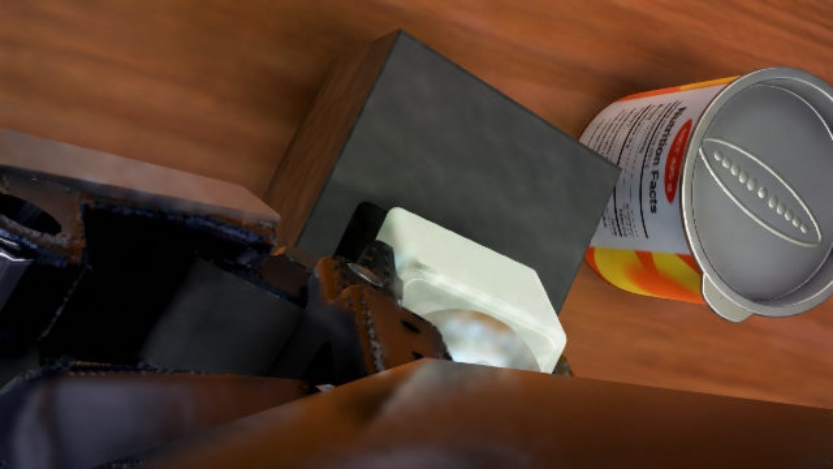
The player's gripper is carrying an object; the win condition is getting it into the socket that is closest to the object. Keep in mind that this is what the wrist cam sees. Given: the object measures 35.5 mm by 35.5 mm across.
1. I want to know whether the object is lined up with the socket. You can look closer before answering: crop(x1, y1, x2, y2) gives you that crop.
crop(130, 19, 580, 469)
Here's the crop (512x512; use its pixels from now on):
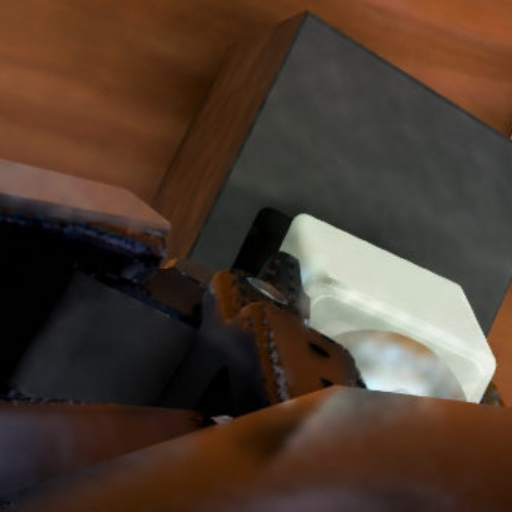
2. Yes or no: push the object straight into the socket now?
No. Swing the object's back end 10 degrees up in the image and 19 degrees away from the camera, pivoting on its leading end. Turn it 3 degrees clockwise, as seen from its back end. Shift the object 0.20 cm down in the image and 0.41 cm towards the camera. Then guide it straight in.
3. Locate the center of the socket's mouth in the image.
(302, 332)
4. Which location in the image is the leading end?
(342, 332)
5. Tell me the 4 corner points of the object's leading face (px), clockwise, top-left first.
(297, 209), (466, 287), (386, 453), (219, 377)
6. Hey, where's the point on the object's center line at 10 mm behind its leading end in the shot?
(345, 343)
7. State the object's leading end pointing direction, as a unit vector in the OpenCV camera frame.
[-0.04, -0.11, 0.99]
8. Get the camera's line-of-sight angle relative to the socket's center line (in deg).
22
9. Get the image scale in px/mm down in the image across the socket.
5.1
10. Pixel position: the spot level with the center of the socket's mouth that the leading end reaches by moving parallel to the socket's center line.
(323, 327)
